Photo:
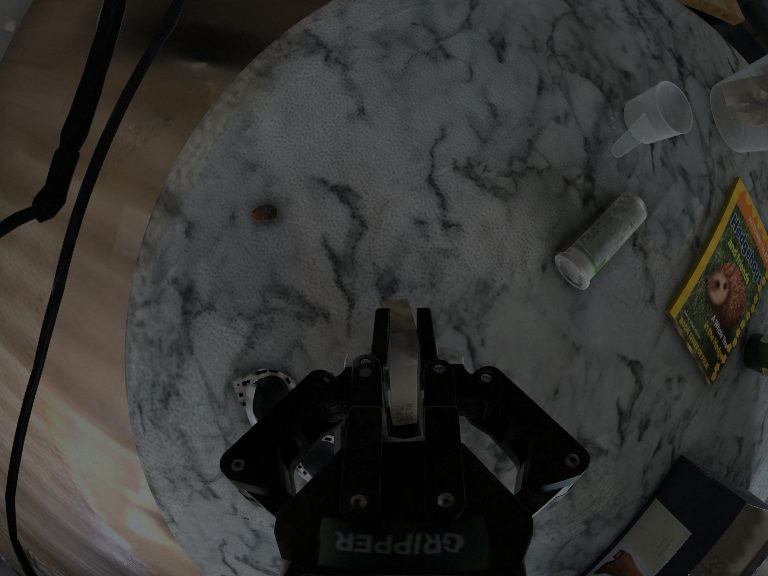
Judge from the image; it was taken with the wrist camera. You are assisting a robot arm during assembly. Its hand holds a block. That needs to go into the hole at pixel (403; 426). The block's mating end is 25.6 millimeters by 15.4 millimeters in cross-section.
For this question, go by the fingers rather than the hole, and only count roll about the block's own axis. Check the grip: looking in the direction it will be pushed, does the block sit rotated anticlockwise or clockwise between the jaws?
It sits rotated anticlockwise between the jaws.
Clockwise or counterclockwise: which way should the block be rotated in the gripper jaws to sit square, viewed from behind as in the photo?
Clockwise
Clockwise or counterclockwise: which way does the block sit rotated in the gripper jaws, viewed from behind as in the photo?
Counterclockwise
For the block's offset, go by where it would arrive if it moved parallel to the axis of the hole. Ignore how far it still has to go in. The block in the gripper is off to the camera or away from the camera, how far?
Away from the camera, 11 mm.
